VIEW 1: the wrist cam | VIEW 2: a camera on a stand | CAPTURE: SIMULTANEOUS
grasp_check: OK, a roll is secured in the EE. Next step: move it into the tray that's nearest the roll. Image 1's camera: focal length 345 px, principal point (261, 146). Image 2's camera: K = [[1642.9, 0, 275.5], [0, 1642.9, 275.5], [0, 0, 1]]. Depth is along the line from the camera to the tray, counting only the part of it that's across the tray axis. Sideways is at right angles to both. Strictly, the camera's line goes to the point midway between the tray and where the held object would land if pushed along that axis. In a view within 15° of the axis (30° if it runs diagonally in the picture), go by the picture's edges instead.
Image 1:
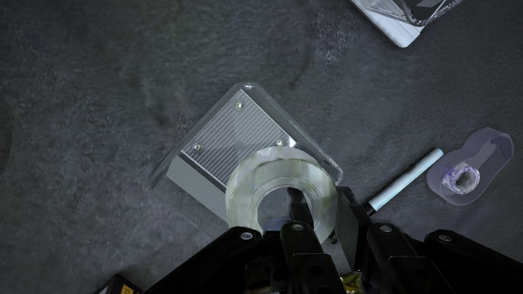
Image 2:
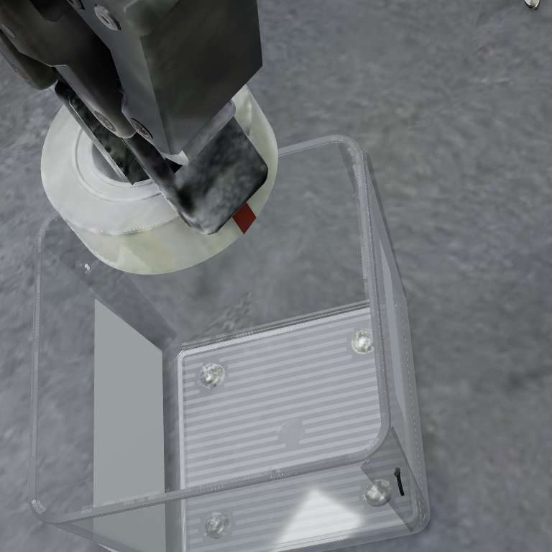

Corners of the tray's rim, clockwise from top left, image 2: (42, 217), (351, 135), (381, 446), (34, 519)
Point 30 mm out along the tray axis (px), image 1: (255, 201)
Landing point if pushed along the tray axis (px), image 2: (256, 288)
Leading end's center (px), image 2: (176, 181)
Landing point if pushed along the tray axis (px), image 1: (261, 157)
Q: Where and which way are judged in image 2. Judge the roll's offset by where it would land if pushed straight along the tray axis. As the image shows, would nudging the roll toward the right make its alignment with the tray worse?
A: Yes
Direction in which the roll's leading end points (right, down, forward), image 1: [-0.15, -0.31, 0.94]
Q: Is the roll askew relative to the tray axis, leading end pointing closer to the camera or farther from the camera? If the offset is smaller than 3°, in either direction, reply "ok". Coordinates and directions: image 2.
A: ok
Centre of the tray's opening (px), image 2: (197, 322)
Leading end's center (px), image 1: (277, 194)
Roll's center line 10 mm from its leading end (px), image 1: (281, 203)
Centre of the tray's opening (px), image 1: (249, 180)
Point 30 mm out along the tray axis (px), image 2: (151, 268)
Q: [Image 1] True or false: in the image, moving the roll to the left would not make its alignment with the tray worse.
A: True
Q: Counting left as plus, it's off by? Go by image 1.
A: -12.9 mm
